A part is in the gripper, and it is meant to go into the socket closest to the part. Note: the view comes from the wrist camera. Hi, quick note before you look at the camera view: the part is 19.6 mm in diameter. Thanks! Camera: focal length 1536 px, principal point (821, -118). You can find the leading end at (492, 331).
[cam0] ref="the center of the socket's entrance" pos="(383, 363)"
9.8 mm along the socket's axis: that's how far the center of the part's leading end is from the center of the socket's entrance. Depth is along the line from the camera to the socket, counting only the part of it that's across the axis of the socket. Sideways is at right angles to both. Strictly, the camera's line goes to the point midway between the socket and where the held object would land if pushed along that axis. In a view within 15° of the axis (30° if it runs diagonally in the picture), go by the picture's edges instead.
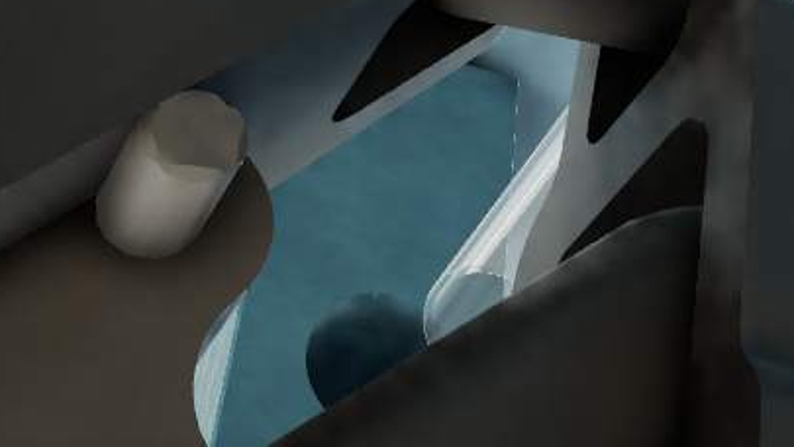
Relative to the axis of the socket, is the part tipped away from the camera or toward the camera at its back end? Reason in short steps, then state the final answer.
If it were straight, the part would be seen about 37° from end-on
It's seen about 41° from end-on
Its back end leans 41 - 37 = 4° away from the camera, so its leading end points toward the camera
Answer: away

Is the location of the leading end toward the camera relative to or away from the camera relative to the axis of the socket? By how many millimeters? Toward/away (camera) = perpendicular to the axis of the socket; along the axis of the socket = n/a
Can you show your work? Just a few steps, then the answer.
Leading end at (492, 331), socket at (383, 363)
Gap along the axis ≈ 9.8 mm
Pushed straight in, it lands at (463, 367)
Its miss has a component of 47.5 px away from the camera
Scale that way ≈ 6.75 px/mm
Offset = 47.5 / 6.75 = 7.0 mm
Answer: away, 7.0 mm

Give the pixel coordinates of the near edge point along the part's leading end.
(454, 381)

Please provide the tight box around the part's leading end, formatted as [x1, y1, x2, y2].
[422, 267, 560, 400]

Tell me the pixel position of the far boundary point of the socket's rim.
(427, 312)

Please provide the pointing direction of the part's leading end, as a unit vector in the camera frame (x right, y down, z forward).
[-0.54, 0.69, 0.48]

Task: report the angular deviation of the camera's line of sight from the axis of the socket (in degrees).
33 deg

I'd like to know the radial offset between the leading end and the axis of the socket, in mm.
11.0 mm
